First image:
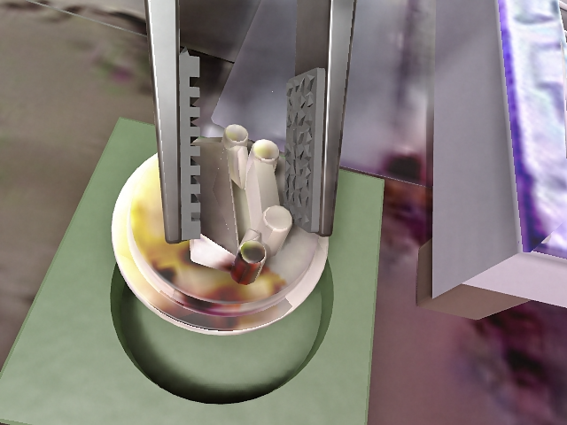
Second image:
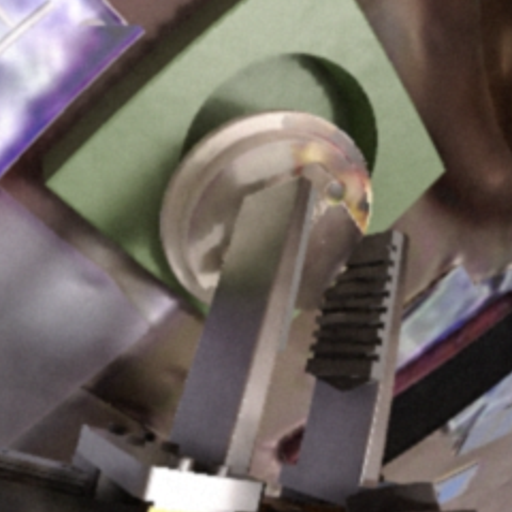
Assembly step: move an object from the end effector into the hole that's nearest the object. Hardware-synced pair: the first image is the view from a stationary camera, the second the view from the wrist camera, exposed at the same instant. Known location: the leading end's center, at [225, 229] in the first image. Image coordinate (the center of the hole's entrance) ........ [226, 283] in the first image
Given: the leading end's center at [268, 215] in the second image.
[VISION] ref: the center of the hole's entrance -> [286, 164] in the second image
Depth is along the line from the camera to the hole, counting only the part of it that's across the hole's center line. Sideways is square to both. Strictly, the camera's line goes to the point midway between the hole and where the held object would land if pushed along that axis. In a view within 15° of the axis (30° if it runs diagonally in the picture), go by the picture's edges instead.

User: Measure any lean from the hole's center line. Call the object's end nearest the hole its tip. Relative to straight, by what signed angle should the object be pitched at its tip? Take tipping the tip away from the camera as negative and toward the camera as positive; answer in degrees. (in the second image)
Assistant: +5.1°
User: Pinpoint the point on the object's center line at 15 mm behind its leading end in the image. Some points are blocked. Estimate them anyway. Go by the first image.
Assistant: [231, 207]
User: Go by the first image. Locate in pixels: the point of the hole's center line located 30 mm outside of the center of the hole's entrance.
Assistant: [230, 249]
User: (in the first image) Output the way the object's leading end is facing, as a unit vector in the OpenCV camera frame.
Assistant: [-0.24, 0.47, 0.85]
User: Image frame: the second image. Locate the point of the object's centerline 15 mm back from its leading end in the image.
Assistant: [287, 237]
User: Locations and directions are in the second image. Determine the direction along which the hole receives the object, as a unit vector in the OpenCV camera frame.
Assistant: [-0.40, -0.43, 0.81]
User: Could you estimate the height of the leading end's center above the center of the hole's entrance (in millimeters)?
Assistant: 7.0
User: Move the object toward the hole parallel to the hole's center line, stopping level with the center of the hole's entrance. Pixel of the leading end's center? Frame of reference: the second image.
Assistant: [259, 206]
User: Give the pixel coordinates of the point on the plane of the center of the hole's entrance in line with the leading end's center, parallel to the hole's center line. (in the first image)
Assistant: [224, 237]
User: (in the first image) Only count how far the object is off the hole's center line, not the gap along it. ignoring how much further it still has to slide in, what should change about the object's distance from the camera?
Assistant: make it closer
